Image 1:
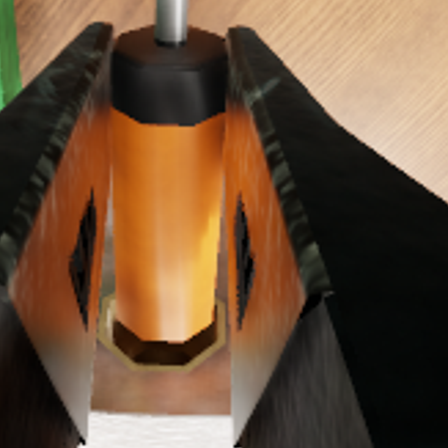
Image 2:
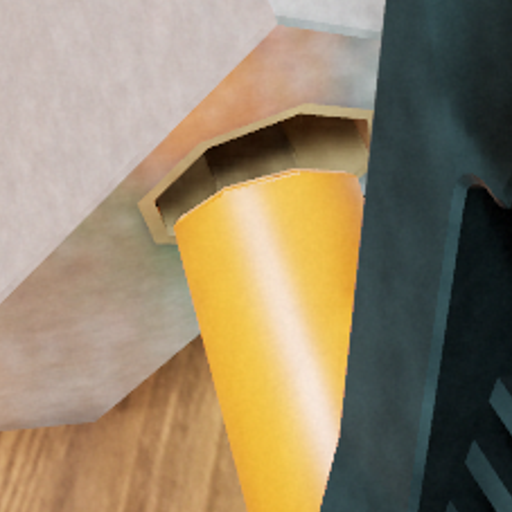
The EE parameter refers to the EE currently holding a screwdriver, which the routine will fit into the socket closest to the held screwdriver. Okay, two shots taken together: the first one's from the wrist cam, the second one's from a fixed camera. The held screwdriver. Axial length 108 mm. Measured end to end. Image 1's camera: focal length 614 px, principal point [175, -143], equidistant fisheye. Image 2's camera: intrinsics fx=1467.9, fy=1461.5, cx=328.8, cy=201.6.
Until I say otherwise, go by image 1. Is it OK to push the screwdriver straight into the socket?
Not yet. Swing the screwdriver's tail end 8 degrees toward the viewer, pivoting on its leading end. Then push it straight in.
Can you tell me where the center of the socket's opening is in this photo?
[162, 321]
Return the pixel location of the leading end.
[164, 312]
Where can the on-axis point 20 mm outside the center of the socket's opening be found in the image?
[162, 262]
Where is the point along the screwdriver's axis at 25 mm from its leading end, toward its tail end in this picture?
[166, 219]
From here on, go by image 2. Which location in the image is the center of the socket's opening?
[266, 178]
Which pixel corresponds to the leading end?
[265, 204]
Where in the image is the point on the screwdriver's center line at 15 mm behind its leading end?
[306, 349]
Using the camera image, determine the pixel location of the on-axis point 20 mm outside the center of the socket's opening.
[341, 360]
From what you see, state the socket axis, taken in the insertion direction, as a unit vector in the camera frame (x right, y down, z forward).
[-0.36, -0.85, 0.39]
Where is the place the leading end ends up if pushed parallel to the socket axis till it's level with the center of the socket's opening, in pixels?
[257, 183]
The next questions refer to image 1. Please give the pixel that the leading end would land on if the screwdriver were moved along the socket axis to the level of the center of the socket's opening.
[164, 318]
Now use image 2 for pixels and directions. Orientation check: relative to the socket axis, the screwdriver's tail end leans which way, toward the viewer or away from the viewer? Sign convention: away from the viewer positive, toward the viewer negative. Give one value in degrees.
5
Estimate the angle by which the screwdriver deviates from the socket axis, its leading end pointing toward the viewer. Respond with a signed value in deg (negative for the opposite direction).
5
